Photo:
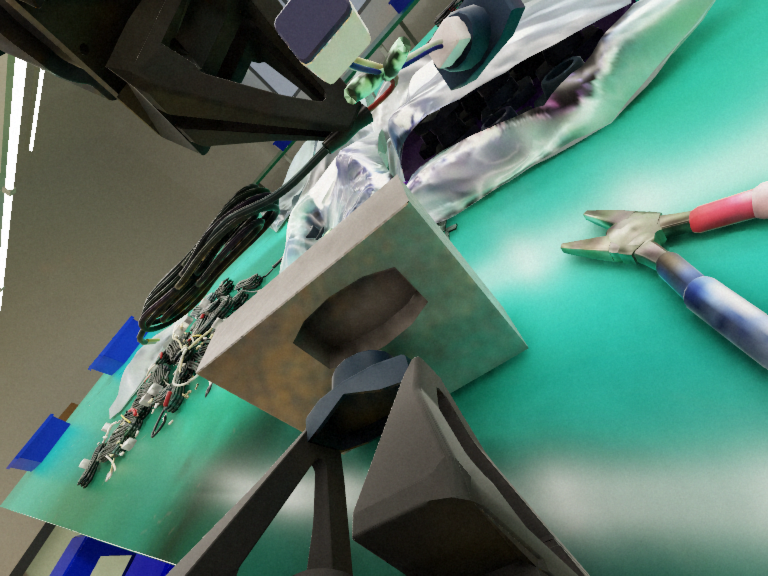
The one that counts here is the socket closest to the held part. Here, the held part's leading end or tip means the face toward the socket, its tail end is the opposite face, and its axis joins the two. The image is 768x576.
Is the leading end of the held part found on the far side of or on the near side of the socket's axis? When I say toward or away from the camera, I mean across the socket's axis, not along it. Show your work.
Leading end at [362, 367], socket at [359, 322]
Gap along the axis ≈ 7.1 mm
Pushed straight in, it lands at [362, 355]
Its miss has a component of 33.1 px to the far side
Scale that way ≈ 1.75 px/mm
Offset = 33.1 / 1.75 = 18.9 mm
=> Far side

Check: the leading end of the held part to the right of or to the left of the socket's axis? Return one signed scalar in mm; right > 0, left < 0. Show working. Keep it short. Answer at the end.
Leading end at [362, 367], socket at [359, 322]
Gap along the axis ≈ 7.1 mm
Pushed straight in, it lands at [362, 355]
Its miss has a component of 1.3 px right
Scale that way ≈ 2.34 px/mm
Offset = 1.3 / 2.34 = 0.6 mm
=> 0.6

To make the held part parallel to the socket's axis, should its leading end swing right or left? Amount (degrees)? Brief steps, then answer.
Leading end at [362, 367]
20 mm back along its center line: [371, 410]
If it were straight, that would be at [365, 407]
The difference has a component of 6.1 px right
At about 2.63 px/mm, that's 6.1 / 2.63 = 2.3 mm
Its tail end leans asin(2.3 / 20) = 7° that way, so its leading end points left
=> Right, 7 degrees

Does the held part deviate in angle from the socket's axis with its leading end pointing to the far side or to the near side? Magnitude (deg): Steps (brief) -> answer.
If it were straight, the held part would be seen about 47° from end-on
It's seen about 55° from end-on
Its tail end leans 55 - 47 = 8° to the far side, so its leading end points to the near side
=> Near side, 8 degrees
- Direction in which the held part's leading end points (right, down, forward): [-0.21, -0.66, 0.72]
